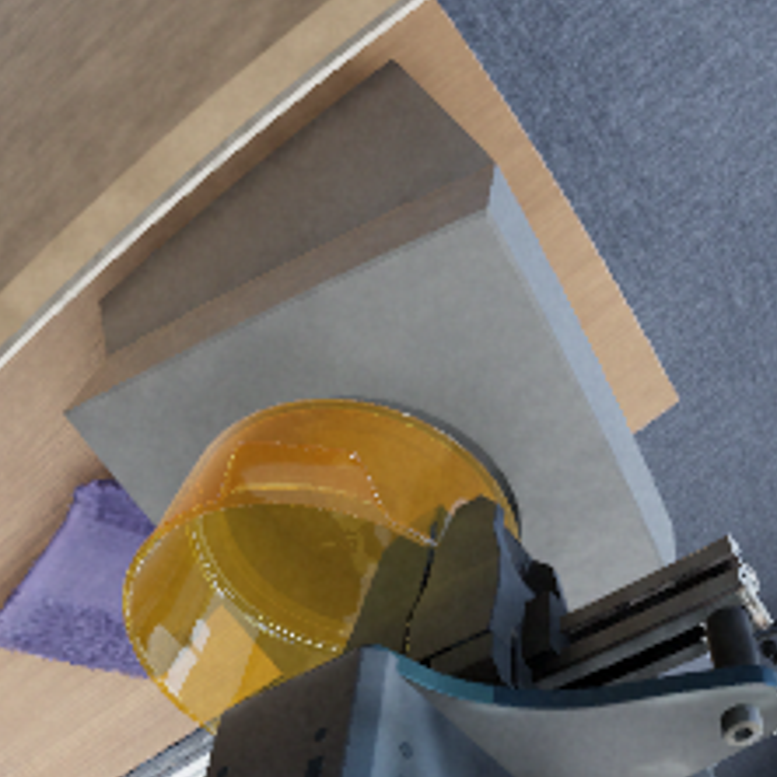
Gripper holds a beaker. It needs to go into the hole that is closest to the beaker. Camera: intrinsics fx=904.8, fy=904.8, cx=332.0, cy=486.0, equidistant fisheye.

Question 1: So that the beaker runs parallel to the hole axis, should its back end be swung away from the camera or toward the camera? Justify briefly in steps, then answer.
Leading end at [350, 539]
30 mm back along its center line: [322, 629]
If it were straight, that would be at [321, 632]
The difference has a component of 3.0 px toward the camera
At about 3.01 px/mm, that's 3.0 / 3.01 = 1.0 mm
Its back end leans asin(1.0 / 30) = 2° that way, so its leading end points away from the camera
So: Away

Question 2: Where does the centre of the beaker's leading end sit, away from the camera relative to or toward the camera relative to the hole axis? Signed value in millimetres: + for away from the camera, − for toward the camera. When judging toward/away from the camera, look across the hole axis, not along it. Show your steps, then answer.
Leading end at [350, 539], hole at [368, 525]
Gap along the axis ≈ 26.8 mm
Pushed straight in, it lands at [370, 471]
Its miss has a component of 52.4 px toward the camera
Scale that way ≈ 2.84 px/mm
Offset = 52.4 / 2.84 = 18.5 mm
So: -18.5

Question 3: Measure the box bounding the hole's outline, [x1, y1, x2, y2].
[223, 397, 520, 628]

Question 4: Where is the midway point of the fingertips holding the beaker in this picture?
[471, 537]

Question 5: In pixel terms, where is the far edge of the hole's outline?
[339, 621]

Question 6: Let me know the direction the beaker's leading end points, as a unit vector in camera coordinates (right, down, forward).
[0.21, -0.59, 0.78]

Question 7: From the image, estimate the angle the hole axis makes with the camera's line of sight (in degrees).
43°
